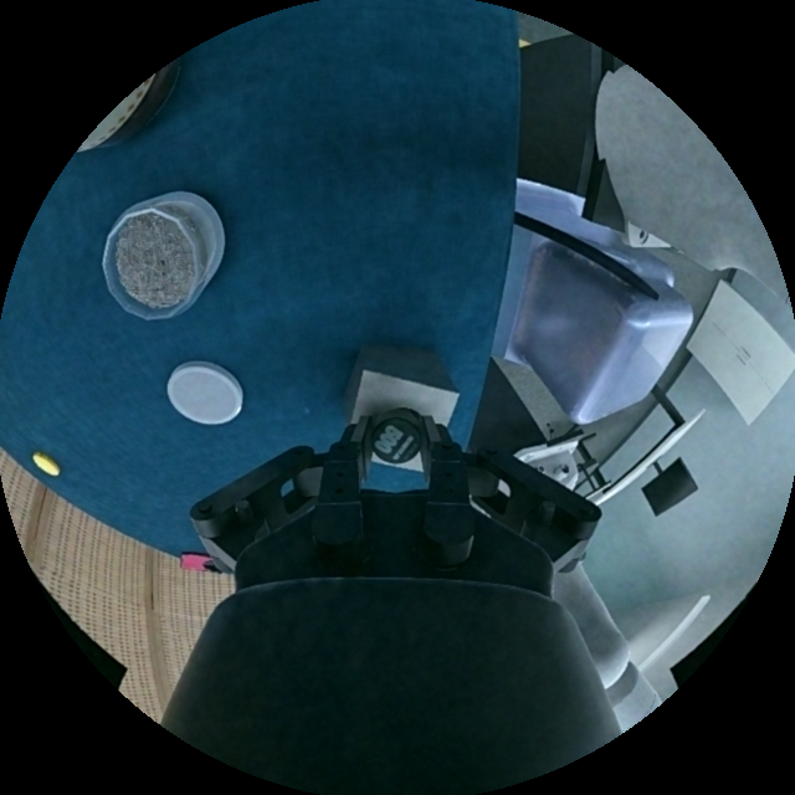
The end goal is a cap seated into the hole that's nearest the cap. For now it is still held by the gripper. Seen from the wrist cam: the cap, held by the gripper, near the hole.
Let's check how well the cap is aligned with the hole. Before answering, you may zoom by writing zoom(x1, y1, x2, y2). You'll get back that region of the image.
zoom(330, 360, 460, 490)
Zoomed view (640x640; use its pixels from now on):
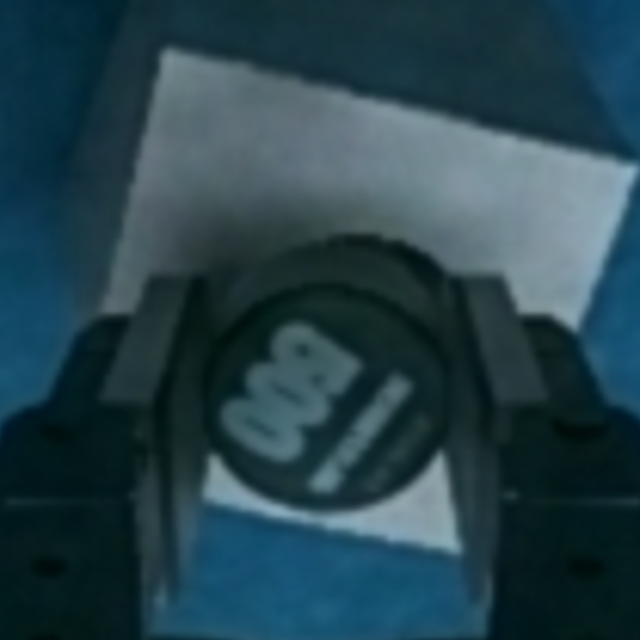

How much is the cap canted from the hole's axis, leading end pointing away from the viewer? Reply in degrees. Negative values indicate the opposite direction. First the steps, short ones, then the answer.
Leading end at (327, 352)
10 mm back along its center line: (327, 387)
If it were straight, that would be at (330, 396)
The difference has a component of 8.5 px toward the viewer
At about 7.57 px/mm, that's 8.5 / 7.57 = 1.1 mm
Its rear end leans asin(1.1 / 10) = 6° that way, so its leading end points away from the viewer
Final answer: +6

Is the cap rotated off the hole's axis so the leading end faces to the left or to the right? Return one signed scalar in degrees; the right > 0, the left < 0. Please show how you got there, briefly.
Leading end at (327, 352)
10 mm back along its center line: (327, 387)
If it were straight, that would be at (330, 396)
The difference has a component of 2.1 px to the left
At about 8.86 px/mm, that's 2.1 / 8.86 = 0.2 mm
Its rear end leans asin(0.2 / 10) = 1° that way, so its leading end points to the right
Final answer: +1

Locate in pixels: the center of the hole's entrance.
(355, 343)

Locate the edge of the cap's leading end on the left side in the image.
(211, 359)

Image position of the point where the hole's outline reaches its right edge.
(474, 334)

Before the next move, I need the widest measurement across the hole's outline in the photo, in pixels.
238 px

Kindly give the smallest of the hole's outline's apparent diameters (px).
207 px

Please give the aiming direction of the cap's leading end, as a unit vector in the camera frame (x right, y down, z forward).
[0.00, -0.28, 0.96]

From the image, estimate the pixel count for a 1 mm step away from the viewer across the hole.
7.2

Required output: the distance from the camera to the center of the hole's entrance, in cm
16.8 cm

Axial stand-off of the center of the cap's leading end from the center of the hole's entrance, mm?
2.7 mm

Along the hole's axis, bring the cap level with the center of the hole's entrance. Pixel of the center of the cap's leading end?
(327, 341)
